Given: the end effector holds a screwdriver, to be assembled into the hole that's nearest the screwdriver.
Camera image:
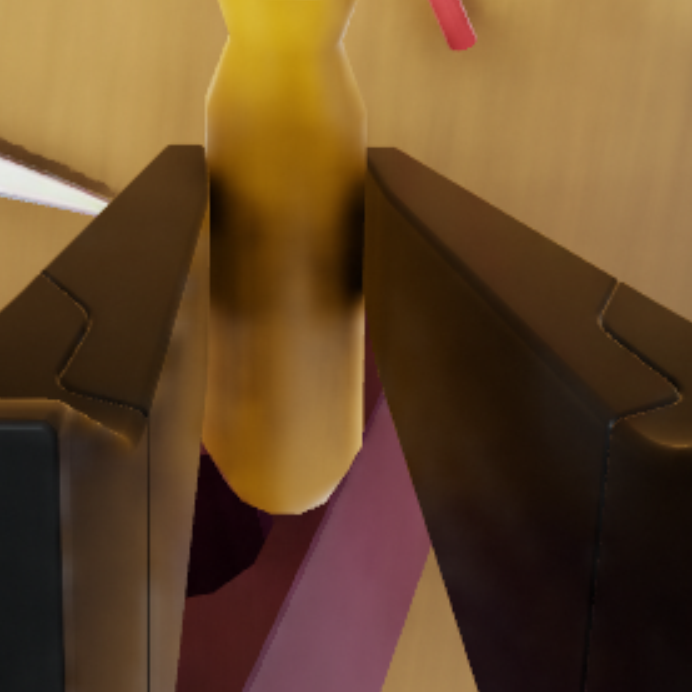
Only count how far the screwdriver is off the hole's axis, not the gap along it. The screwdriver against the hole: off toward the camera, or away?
toward the camera
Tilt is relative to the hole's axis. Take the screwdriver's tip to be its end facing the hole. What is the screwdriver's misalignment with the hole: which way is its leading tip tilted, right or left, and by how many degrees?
Left, 13 degrees
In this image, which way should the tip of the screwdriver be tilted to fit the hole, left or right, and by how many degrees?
Right, 13 degrees
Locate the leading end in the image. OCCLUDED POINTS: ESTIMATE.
(279, 478)
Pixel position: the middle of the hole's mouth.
(187, 521)
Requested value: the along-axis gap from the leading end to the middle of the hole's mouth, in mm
4.8
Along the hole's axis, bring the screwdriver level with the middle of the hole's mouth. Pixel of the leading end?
(288, 516)
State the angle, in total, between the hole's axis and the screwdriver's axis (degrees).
13
